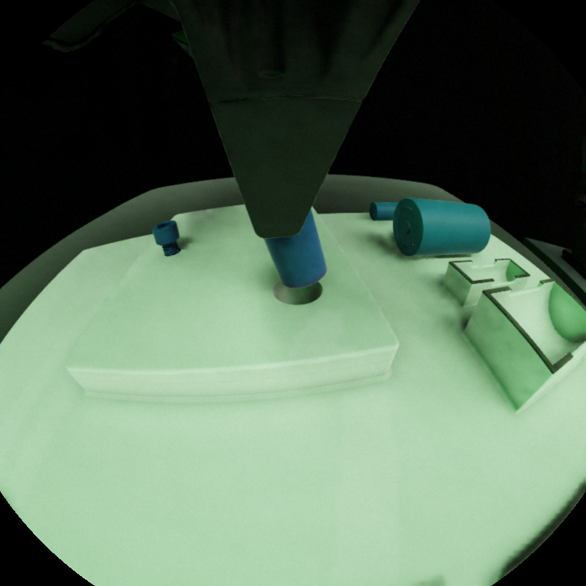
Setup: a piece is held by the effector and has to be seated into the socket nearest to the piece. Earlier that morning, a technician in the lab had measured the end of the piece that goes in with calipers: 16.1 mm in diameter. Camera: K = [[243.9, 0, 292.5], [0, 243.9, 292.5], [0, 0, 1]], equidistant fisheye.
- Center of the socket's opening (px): (297,288)
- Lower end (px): (303,273)
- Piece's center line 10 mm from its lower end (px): (295,248)
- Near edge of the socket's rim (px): (297,304)
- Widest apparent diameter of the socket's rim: 50 px
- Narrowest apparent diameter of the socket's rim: 28 px
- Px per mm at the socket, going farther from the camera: 1.7
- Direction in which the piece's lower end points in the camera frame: [0.28, 0.75, 0.60]
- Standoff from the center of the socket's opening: 5.2 mm
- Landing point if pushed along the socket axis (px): (303,286)
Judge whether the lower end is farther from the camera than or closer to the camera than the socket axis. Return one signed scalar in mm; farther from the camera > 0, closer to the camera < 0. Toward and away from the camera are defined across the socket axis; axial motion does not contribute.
1.4
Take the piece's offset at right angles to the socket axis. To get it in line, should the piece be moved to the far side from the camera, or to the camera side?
To the camera side, 1.4 mm.
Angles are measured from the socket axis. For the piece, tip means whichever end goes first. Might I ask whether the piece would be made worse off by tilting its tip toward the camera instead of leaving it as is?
No
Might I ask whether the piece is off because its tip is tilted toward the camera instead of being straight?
No
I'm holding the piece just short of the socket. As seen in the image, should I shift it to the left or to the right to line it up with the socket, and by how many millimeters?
To the left, 2.2 mm
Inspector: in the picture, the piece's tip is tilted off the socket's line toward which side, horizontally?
Right
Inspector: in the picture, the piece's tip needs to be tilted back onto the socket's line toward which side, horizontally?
Left
